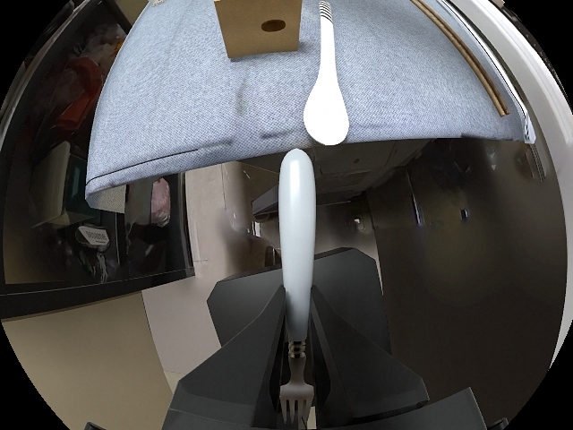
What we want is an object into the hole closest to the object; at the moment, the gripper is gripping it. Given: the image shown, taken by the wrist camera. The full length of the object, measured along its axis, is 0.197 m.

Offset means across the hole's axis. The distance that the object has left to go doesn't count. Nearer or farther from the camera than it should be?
farther
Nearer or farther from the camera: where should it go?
nearer
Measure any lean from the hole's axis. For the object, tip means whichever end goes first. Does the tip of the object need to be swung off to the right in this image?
No.
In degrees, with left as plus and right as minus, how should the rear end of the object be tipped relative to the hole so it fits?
-8°
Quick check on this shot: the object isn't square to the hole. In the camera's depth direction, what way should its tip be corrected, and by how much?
Away from the camera, 10°
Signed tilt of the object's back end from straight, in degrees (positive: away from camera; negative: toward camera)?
+10°
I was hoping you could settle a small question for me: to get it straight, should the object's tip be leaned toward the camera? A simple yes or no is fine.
No
